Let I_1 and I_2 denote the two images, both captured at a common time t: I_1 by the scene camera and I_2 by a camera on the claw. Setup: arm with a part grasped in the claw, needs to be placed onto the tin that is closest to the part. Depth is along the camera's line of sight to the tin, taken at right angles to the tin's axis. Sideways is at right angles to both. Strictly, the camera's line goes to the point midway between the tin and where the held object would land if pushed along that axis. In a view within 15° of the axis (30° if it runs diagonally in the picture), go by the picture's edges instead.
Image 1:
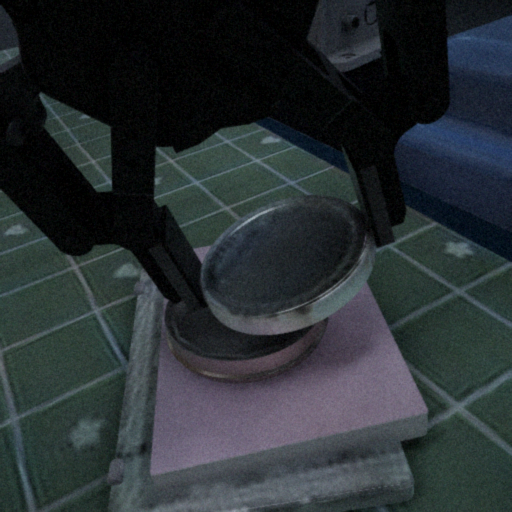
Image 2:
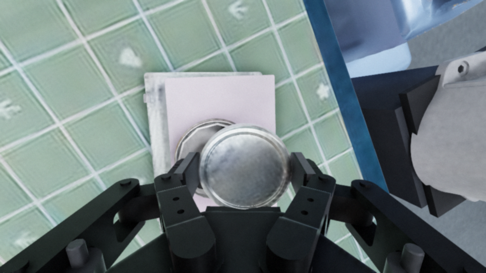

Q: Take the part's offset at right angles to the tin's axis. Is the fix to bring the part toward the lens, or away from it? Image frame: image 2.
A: Toward the lens, 9.7 mm.
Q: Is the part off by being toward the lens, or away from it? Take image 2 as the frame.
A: Away from the lens, 9.7 mm.
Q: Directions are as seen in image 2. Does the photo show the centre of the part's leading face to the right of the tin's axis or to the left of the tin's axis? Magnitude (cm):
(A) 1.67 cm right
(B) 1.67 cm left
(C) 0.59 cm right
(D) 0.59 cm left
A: A
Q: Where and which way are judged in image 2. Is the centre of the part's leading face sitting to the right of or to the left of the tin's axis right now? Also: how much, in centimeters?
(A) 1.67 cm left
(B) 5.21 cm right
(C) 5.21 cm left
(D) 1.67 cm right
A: D
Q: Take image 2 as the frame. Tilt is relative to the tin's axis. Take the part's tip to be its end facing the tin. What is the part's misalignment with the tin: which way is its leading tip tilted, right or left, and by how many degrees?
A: Right, 14 degrees
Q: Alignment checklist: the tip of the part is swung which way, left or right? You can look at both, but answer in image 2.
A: right
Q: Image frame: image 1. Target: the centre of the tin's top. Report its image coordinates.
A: (243, 302)
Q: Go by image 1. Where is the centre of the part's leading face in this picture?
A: (288, 266)
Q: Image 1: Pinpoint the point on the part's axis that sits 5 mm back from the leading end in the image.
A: (283, 257)
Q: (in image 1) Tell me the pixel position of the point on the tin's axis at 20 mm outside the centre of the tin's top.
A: (235, 261)
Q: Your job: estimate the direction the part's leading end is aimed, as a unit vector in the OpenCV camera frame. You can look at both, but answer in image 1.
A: [0.35, 0.72, 0.59]
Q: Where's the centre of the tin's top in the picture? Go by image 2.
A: (217, 161)
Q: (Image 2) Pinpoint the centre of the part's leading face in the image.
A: (245, 167)
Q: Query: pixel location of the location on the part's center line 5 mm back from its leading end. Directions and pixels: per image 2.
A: (245, 169)
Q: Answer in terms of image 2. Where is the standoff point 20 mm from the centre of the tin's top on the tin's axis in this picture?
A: (219, 169)
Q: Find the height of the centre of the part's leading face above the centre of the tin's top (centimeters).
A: 1.53 cm
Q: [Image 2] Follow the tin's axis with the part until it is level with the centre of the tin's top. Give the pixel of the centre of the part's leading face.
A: (241, 161)
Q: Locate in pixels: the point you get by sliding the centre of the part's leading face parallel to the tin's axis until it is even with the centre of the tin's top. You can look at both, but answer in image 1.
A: (291, 297)
